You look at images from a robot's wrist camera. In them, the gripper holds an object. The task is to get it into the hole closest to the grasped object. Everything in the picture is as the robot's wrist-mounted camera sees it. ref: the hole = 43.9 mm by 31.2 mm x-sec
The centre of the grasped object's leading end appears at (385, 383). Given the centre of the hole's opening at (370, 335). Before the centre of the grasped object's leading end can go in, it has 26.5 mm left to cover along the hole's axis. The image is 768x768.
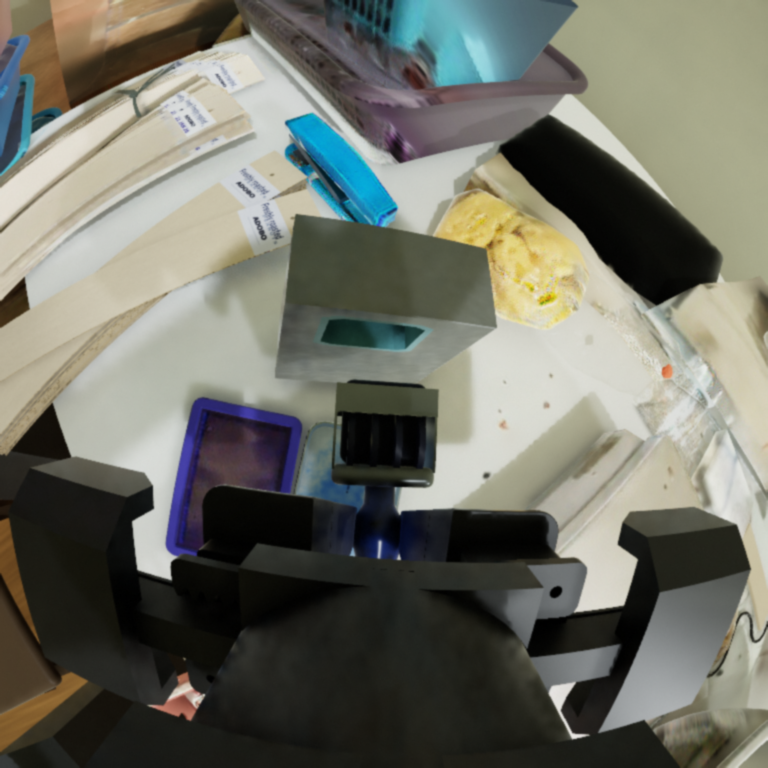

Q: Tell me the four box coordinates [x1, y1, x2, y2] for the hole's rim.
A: [319, 317, 427, 350]
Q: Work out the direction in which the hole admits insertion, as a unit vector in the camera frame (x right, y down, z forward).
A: [-0.01, -0.97, 0.26]
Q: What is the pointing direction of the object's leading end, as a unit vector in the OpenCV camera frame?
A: [0.05, -0.98, 0.17]
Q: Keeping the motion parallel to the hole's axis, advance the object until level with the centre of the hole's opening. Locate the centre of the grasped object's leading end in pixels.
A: (384, 324)
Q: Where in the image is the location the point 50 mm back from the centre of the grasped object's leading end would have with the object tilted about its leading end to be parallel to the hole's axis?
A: (386, 504)
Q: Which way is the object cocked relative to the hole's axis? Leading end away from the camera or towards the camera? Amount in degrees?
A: Towards, 5 degrees
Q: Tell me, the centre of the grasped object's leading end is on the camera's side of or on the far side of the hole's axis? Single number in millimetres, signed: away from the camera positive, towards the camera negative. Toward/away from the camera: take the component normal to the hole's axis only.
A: -12.9
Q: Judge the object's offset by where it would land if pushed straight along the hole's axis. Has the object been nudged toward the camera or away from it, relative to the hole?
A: Toward it
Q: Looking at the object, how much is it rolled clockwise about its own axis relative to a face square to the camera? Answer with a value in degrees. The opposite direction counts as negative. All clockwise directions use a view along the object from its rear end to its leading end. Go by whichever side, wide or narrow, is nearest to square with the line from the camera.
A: 7
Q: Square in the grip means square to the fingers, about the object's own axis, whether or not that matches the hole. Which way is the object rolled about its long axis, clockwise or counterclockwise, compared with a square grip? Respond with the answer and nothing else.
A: Clockwise
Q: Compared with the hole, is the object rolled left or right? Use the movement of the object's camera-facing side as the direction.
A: Left
